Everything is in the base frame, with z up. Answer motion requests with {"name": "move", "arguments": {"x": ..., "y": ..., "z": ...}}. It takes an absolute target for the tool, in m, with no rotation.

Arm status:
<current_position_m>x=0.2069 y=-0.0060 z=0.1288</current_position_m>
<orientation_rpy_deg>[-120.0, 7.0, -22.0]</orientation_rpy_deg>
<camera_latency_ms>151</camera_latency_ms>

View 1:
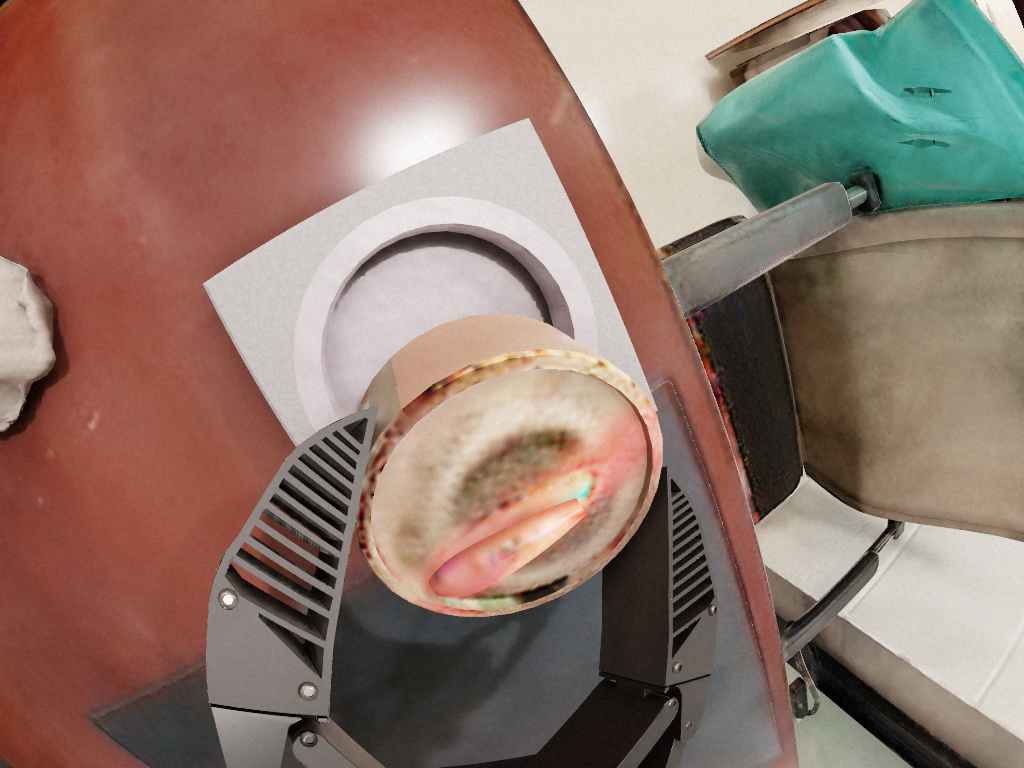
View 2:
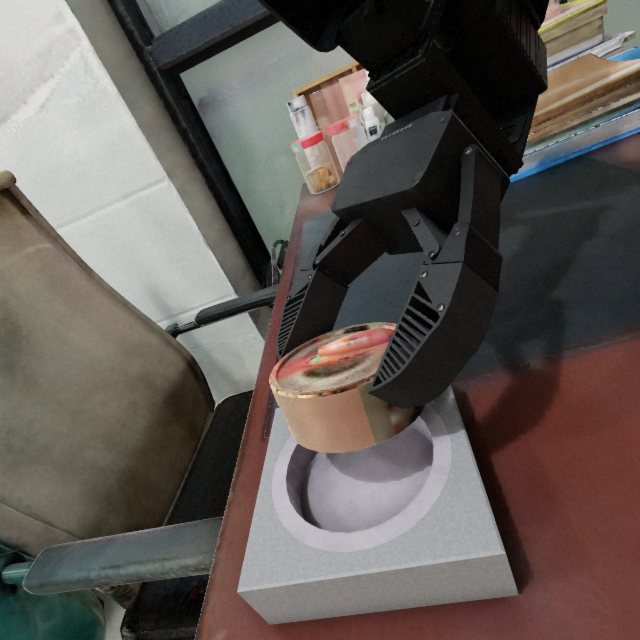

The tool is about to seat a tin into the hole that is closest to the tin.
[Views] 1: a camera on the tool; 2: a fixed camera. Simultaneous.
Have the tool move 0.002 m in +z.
{"name": "move", "arguments": {"x": 0.2069, "y": -0.0060, "z": 0.1308}}
